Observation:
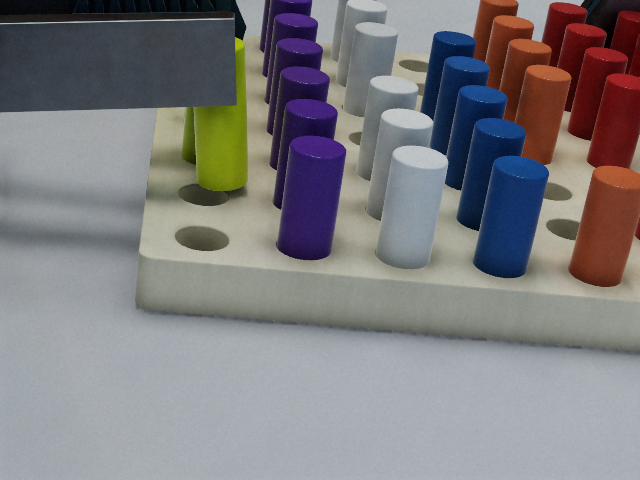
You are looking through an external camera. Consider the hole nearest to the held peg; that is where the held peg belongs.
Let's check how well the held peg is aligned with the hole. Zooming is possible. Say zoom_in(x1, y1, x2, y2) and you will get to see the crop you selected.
zoom_in(150, 90, 300, 240)
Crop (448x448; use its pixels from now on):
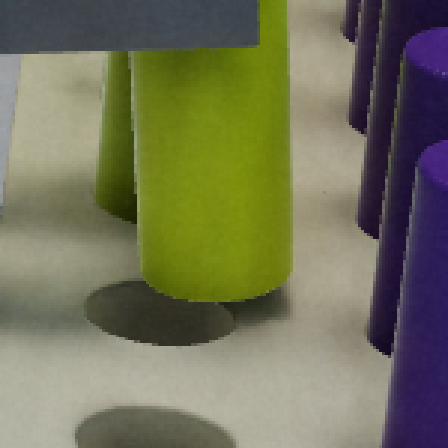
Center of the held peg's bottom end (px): x=217, y=271
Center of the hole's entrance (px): x=160, y=311
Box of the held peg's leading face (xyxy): [141, 240, 294, 304]
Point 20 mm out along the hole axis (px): x=180, y=112
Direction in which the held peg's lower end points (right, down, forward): [0.00, 0.89, 0.46]
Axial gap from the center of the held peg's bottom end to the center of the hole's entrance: 0.002 m
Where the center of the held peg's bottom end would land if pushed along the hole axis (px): x=215, y=293
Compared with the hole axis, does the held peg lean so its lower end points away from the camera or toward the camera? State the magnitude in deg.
Away, 1°
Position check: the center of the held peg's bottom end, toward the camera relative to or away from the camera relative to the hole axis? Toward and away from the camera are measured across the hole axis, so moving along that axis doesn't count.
Away
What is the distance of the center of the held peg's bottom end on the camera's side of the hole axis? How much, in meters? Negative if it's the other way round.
-0.005
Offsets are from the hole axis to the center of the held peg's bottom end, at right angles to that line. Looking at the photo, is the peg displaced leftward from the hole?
No
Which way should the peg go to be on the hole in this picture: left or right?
left
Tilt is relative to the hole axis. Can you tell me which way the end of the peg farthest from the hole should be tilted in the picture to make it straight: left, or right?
Right
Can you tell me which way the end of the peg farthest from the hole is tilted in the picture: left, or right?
Left
